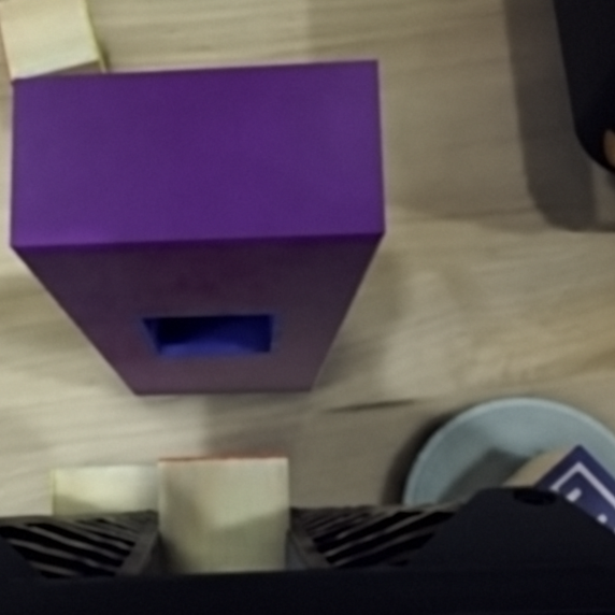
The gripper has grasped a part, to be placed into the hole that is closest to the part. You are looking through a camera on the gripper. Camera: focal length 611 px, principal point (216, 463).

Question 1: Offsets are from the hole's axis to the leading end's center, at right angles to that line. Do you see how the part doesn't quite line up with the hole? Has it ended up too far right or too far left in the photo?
It's ended up too far right.

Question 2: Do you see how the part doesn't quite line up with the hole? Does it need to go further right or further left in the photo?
It needs to go further left.

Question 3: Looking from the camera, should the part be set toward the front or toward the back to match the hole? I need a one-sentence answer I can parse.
It should be set toward the front.

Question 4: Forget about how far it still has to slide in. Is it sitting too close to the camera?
No
